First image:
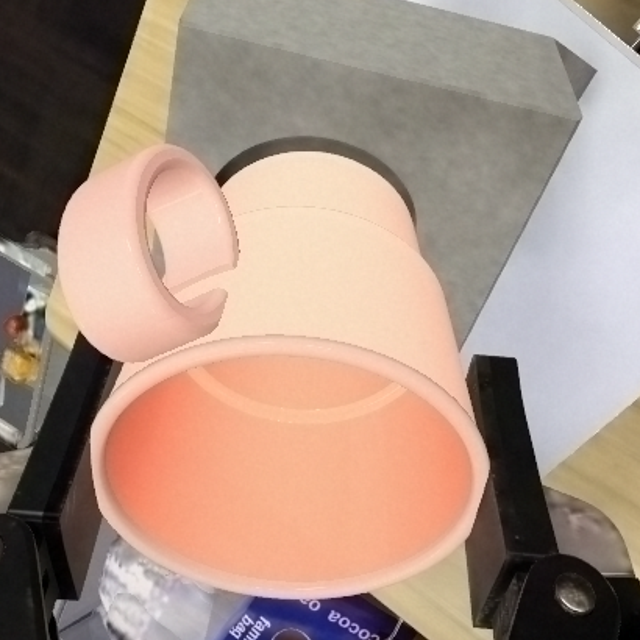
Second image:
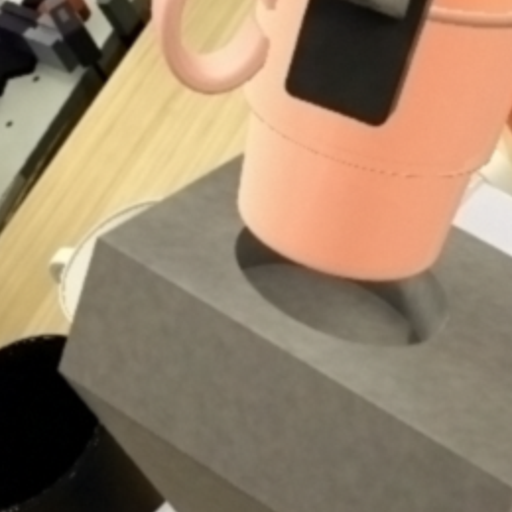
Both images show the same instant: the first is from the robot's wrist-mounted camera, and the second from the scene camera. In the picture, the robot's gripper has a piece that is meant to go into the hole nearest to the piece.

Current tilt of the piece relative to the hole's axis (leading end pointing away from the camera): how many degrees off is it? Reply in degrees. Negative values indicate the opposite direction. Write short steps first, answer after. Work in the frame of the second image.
Leading end at (337, 228)
20 mm back along its center line: (358, 150)
If it were straight, that would be at (364, 154)
The difference has a component of 1.2 px farther from the camera
At about 1.96 px/mm, that's 1.2 / 1.96 = 0.6 mm
Its back end leans asin(0.6 / 20) = 2° that way, so its leading end points closer to the camera
Answer: -2
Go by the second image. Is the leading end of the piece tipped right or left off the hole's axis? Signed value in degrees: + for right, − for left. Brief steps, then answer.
Leading end at (337, 228)
20 mm back along its center line: (358, 150)
If it were straight, that would be at (364, 154)
The difference has a component of 7.0 px left
At about 4.54 px/mm, that's 7.0 / 4.54 = 1.5 mm
Its back end leans asin(1.5 / 20) = 4° that way, so its leading end points right
Answer: 4
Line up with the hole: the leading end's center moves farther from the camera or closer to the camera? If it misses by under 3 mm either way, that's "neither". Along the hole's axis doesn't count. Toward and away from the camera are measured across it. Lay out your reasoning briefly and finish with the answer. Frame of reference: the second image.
The second image: leading end at (337, 228), hole at (342, 275)
The first image: leading end at (309, 238), hole at (309, 225)
Let g be the gap along the axis, d the offset away from the second image's camera, and s the offset to the right in the second image
s ≈ -4.9 mm
In the second image it looks 9.5 mm out along the axis: 0.86 g + 0.5 d = 9.5
In the first image it looks 0.4 mm across the axis (right is positive): 0.99 d + 0.17 s = 0.4
Solving: g = 10.3 mm, d = 1.2 mm
Answer: neither
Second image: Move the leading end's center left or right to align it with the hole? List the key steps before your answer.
Leading end at (337, 228), hole at (342, 275)
Gap along the axis ≈ 10.3 mm
Pushed straight in, it lands at (323, 265)
Its miss has a component of 21.6 px left
Scale that way ≈ 4.39 px/mm
Offset = 21.6 / 4.39 = 4.9 mm
Answer: Right
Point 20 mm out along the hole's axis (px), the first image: (302, 284)
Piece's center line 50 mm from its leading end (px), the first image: (294, 410)
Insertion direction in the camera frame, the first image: [0.05, -0.63, 0.78]
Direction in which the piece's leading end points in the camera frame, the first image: [0.03, -0.57, 0.82]
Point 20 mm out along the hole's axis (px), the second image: (370, 203)
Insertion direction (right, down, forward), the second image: [-0.27, 0.86, 0.44]
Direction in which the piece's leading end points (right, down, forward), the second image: [-0.20, 0.89, 0.40]
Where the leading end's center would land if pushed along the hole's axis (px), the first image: (313, 209)
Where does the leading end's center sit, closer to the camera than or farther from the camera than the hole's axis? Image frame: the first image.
Closer
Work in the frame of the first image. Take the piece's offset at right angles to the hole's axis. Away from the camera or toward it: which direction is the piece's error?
Toward the camera.
